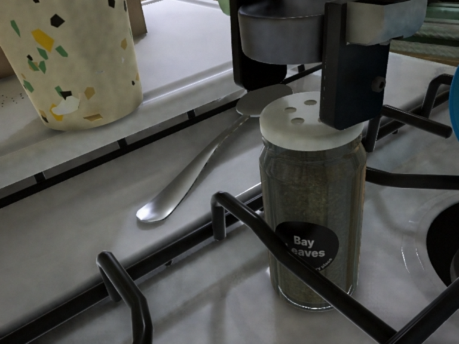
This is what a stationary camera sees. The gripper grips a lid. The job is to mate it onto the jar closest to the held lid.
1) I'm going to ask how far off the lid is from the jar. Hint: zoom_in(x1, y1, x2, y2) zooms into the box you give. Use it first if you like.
zoom_in(199, 0, 459, 260)
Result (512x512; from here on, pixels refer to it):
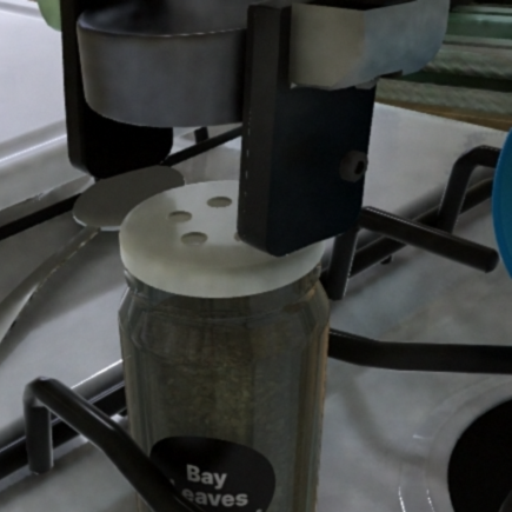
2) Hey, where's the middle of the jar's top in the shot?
(219, 220)
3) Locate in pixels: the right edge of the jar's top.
(325, 215)
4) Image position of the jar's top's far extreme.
(218, 178)
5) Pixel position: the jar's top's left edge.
(118, 225)
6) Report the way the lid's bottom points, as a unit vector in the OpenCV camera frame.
[0.14, 0.83, 0.54]
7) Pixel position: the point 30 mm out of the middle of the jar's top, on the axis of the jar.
(216, 64)
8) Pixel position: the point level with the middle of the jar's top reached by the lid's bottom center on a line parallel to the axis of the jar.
(213, 225)
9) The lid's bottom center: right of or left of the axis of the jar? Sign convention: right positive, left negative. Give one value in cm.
-0.12
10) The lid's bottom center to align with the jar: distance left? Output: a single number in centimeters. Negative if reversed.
-0.12
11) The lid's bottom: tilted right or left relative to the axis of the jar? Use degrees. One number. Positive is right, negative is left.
1
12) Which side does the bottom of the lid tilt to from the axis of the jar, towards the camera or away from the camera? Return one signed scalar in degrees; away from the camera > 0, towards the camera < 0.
-1
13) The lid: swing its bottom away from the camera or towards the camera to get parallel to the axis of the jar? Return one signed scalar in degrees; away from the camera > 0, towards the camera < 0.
1
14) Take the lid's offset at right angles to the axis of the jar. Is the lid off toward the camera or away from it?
toward
